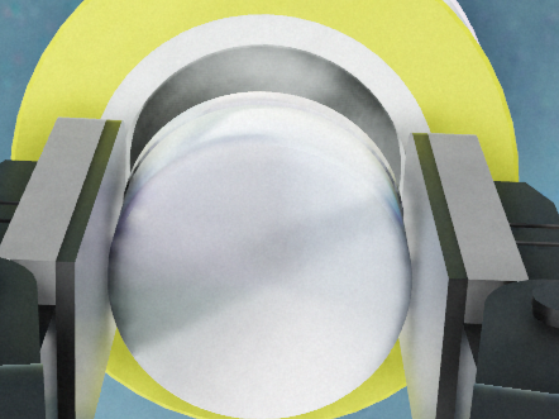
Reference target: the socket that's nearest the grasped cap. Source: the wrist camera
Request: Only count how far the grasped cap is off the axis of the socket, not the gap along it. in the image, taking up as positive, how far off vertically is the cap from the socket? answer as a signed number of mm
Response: -3.2 mm
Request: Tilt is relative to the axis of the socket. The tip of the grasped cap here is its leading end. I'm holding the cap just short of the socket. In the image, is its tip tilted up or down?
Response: Up
